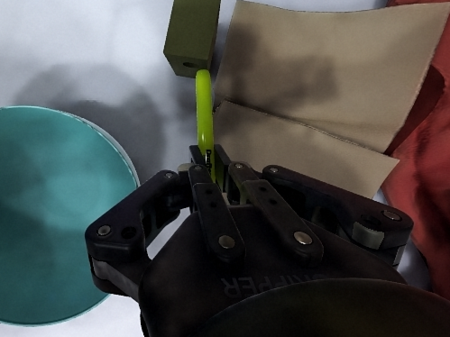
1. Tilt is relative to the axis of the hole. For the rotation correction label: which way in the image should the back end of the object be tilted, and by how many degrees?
Left, 14.7°
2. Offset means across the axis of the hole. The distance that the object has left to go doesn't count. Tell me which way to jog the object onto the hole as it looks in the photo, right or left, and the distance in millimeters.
Left, 9.9 millimeters
